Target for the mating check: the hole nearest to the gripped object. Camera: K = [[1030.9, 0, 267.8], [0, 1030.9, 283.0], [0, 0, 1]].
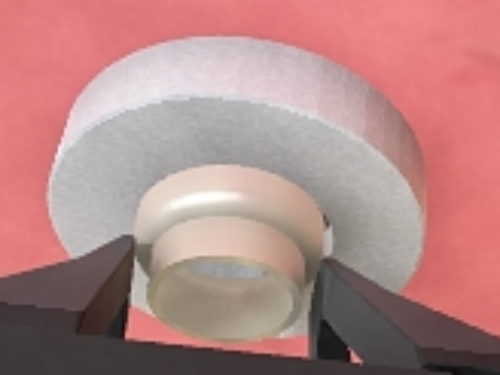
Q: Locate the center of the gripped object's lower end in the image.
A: [230, 228]
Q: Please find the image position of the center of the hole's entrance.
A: [234, 235]
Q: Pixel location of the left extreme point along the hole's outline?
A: [135, 217]
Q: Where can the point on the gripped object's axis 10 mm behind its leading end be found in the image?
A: [227, 268]
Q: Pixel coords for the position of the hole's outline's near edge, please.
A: [245, 169]
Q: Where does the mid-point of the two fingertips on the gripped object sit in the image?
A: [224, 275]
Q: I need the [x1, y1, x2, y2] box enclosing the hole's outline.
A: [136, 166, 333, 293]
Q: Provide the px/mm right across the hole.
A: 4.6
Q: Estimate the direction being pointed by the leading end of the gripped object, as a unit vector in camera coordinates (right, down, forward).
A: [0.04, -0.82, 0.58]
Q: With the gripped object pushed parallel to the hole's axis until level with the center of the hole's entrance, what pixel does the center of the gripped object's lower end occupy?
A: [236, 195]
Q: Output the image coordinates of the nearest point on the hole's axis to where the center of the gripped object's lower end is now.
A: [228, 267]
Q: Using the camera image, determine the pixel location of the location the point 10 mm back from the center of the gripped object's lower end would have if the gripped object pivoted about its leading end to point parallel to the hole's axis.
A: [223, 267]
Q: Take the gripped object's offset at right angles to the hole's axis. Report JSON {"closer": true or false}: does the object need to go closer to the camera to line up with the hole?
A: {"closer": false}
